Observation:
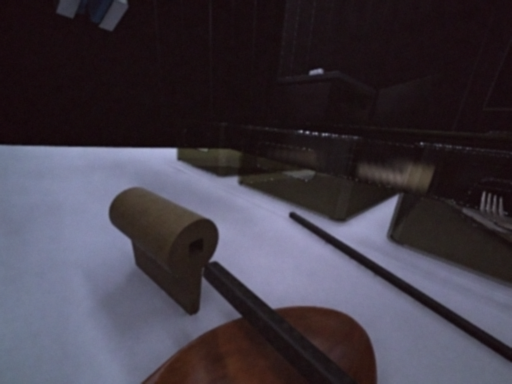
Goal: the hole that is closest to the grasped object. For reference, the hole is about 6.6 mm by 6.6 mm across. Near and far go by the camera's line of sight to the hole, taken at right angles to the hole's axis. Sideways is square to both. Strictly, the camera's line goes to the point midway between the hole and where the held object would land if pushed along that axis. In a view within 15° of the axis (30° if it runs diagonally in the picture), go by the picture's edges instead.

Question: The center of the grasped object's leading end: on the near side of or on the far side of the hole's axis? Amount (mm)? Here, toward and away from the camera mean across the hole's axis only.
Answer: far side, 4 mm
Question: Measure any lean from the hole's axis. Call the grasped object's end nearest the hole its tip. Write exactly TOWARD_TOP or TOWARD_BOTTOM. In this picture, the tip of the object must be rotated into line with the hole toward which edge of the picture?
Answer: TOWARD_BOTTOM
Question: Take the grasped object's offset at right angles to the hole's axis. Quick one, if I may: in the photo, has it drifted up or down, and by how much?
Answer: Down, 3 mm
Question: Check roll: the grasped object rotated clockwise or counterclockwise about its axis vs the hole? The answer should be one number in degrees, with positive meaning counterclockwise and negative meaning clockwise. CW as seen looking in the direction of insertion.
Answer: -12
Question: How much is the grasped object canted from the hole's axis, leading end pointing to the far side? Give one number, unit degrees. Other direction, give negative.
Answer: 3
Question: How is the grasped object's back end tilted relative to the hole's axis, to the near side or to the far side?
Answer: near side
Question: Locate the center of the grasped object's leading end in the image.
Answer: [208, 267]
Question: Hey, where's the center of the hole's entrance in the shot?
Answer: [196, 248]
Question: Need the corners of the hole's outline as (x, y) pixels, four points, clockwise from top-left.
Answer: [188, 243], [203, 236], [203, 252], [188, 259]
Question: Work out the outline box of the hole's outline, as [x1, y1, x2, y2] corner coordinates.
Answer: [188, 236, 203, 259]
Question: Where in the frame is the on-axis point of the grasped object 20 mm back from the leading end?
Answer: [246, 303]
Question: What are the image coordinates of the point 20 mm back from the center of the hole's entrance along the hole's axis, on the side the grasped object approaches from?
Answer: [236, 273]
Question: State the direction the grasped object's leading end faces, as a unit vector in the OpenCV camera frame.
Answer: [-0.71, -0.30, 0.63]
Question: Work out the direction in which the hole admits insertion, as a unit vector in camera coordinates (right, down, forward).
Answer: [-0.79, -0.25, 0.56]
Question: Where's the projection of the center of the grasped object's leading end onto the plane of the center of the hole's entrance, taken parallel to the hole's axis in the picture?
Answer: [196, 259]
